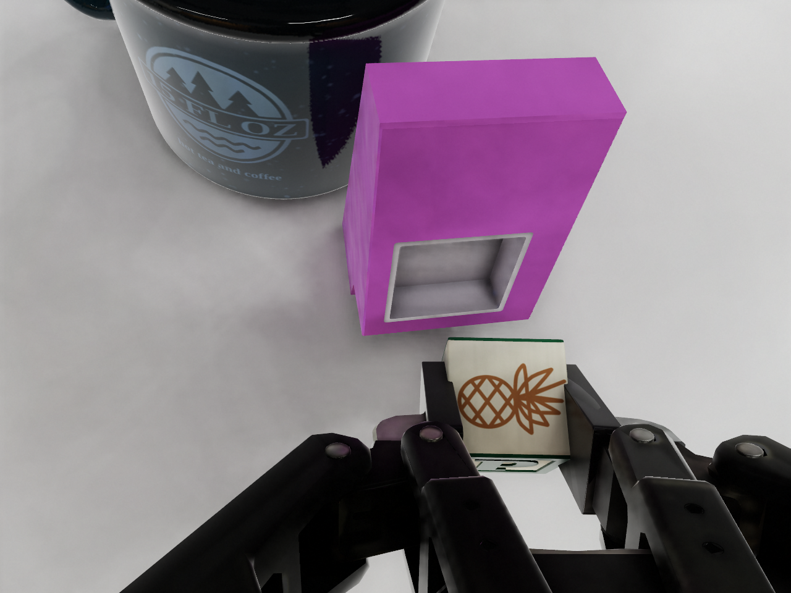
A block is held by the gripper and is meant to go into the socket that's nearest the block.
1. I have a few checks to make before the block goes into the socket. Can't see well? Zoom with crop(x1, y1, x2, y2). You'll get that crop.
crop(310, 220, 650, 560)
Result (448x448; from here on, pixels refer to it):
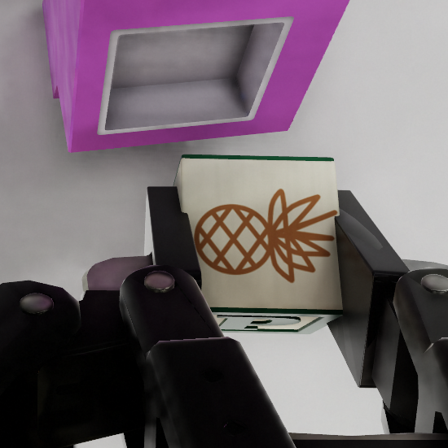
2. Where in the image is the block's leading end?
(246, 177)
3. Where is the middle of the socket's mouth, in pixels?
(189, 79)
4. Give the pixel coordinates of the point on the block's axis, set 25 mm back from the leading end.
(251, 300)
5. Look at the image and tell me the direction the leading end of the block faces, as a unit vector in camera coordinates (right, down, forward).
[0.02, -0.93, 0.38]
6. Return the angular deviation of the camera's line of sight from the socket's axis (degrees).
56°
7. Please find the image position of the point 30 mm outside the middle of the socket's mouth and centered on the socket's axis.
(223, 205)
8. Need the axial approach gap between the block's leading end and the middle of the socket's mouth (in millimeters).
20.3 mm
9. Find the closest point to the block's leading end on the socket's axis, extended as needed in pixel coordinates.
(211, 162)
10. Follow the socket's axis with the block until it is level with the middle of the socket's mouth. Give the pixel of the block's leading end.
(222, 98)
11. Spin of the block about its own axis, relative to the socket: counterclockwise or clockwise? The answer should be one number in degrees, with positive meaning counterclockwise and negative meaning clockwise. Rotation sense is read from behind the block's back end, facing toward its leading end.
5
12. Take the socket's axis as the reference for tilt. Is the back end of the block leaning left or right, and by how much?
Left, 13°
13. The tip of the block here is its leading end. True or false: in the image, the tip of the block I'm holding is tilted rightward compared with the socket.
True
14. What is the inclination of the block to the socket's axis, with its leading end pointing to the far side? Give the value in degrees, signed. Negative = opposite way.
-9
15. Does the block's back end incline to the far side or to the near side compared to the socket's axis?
far side
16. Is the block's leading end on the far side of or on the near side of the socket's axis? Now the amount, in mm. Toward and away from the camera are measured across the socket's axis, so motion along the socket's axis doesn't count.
far side, 10.6 mm
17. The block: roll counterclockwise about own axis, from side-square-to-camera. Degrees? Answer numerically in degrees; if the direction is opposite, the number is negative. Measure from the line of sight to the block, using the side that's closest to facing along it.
-10
